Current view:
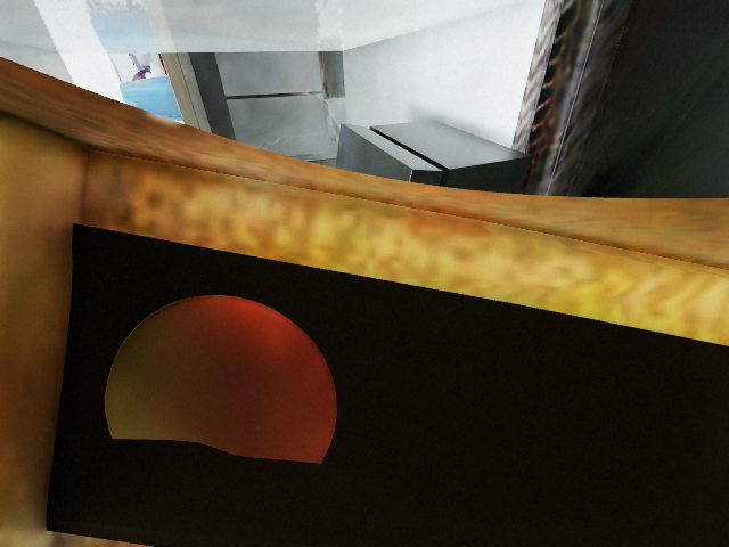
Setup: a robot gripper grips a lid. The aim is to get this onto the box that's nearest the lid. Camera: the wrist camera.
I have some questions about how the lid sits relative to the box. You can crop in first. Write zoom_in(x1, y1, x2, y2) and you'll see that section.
zoom_in(200, 30, 550, 380)
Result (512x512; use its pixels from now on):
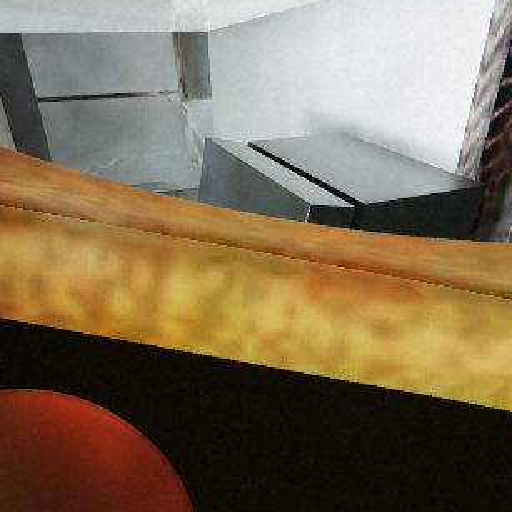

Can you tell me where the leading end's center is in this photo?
[262, 274]

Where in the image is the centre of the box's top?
[287, 271]

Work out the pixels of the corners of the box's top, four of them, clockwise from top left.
[247, 140], [366, 203], [327, 407], [245, 306]

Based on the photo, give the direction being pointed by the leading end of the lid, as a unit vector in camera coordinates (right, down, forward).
[0.89, -0.11, 0.44]

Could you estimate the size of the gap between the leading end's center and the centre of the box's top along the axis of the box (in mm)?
13.2

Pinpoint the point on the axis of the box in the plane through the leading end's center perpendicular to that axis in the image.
[263, 276]

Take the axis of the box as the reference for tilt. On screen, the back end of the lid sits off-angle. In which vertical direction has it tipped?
Up

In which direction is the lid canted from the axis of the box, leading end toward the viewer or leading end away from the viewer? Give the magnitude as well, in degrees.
6.5° away

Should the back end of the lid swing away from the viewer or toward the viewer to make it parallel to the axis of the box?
away

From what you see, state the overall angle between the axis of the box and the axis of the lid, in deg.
10.9
